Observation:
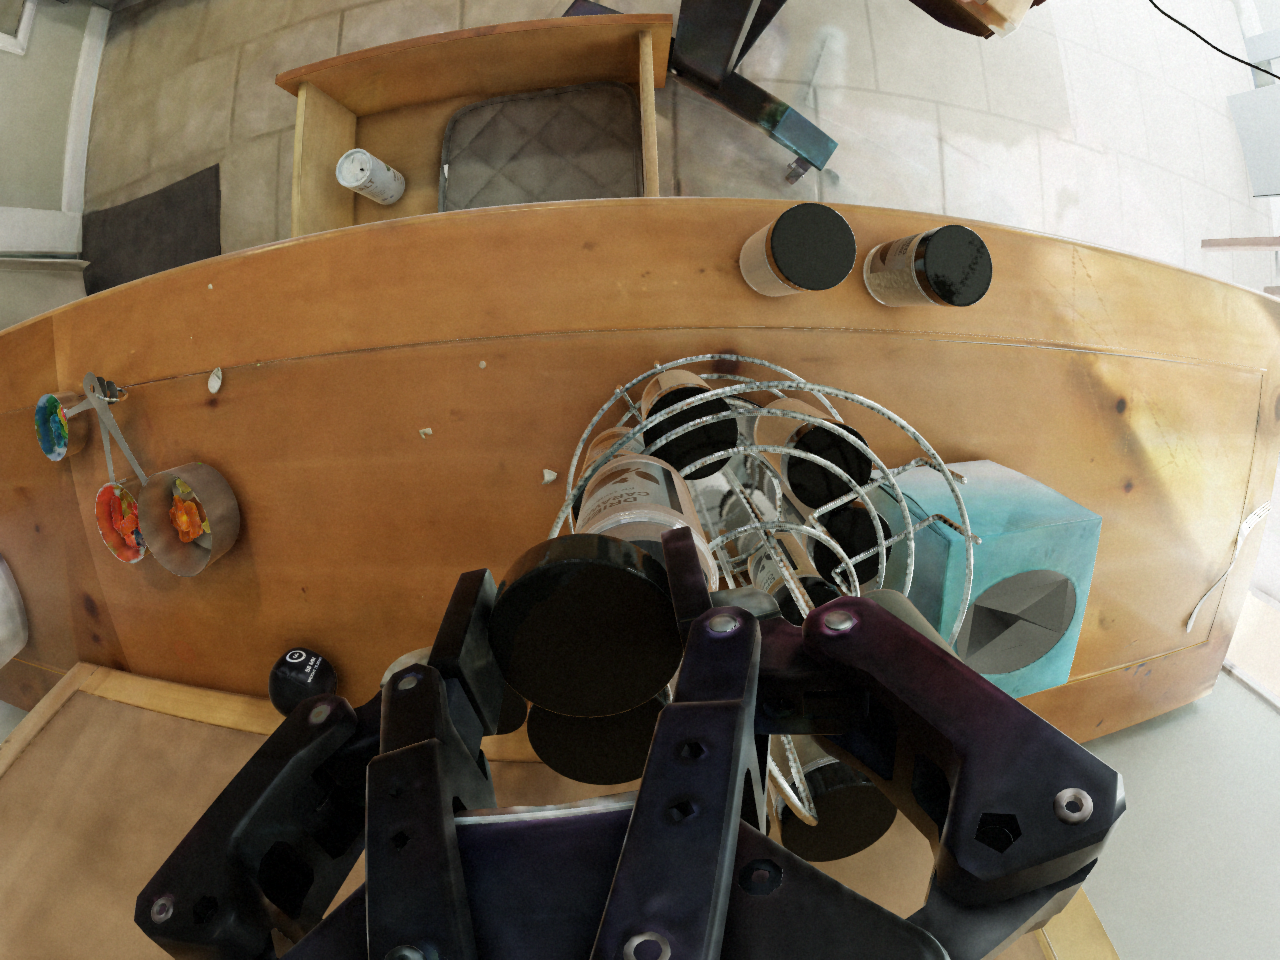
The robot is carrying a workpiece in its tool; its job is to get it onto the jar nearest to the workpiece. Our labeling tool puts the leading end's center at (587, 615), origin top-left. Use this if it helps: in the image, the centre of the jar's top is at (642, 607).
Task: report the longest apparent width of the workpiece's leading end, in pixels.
184 px
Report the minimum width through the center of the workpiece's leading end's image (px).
152 px
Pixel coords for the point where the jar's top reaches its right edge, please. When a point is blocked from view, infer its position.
(718, 610)
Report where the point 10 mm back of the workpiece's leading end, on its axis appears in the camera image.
(586, 640)
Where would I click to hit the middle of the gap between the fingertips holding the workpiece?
(583, 582)
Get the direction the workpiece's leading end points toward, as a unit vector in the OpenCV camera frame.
[-0.06, -0.36, 0.93]
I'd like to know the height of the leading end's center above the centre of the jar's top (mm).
12.6 mm
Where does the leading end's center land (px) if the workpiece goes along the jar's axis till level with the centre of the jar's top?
(590, 592)
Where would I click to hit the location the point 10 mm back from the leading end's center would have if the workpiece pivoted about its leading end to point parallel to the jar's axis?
(584, 636)
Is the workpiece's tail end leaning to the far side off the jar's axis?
yes
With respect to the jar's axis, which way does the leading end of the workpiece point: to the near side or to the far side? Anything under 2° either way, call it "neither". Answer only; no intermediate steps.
near side
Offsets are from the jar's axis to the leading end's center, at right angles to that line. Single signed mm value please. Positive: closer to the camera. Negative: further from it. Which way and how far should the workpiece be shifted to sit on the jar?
-3.6
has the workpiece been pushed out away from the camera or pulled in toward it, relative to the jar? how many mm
pulled in toward the camera, 3.6 mm
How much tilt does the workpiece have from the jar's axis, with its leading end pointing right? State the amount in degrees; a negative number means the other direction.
-3
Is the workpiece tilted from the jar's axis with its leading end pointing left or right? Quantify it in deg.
left, 3°
